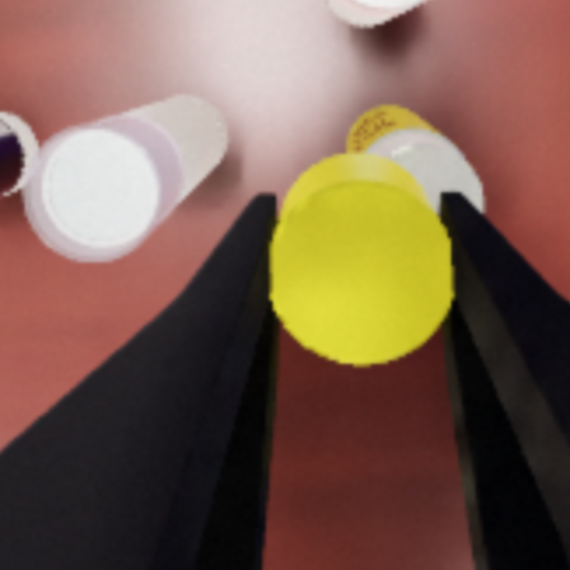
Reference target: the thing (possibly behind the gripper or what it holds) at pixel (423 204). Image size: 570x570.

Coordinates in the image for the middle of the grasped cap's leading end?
[356, 228]
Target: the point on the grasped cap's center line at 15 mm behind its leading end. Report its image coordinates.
[359, 254]
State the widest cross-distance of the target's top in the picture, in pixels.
123
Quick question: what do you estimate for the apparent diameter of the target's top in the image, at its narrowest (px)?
119
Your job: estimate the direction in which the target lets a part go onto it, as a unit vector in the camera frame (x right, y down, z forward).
[0.03, -0.06, 1.00]
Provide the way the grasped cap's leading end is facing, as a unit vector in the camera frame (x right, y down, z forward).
[0.04, -0.08, 1.00]
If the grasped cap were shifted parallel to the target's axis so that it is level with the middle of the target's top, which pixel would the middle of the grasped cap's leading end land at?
[353, 207]
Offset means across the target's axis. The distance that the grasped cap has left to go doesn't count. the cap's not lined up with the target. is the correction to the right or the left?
to the right
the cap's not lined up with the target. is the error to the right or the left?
to the left
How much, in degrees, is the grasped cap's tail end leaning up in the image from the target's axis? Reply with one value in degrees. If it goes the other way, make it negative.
-1.2
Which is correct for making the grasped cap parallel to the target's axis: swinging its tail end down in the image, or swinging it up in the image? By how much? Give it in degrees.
1.2° up
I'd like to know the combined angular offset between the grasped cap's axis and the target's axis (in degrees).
1.2
